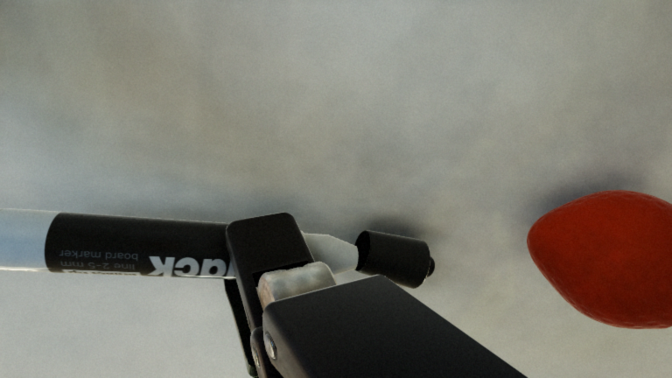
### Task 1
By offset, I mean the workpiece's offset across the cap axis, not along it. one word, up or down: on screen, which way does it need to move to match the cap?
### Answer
up
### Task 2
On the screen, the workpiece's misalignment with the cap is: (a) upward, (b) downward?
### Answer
(b) downward
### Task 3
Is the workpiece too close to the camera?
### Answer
Yes.
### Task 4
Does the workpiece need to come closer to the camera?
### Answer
No.
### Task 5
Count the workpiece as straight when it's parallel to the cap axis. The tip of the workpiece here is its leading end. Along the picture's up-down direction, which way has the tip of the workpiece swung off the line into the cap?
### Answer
Upward
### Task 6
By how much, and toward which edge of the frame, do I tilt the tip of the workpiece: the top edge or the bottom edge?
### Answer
10° toward the bottom edge
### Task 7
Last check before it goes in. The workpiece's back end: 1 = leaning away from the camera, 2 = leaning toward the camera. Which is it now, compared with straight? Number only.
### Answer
1
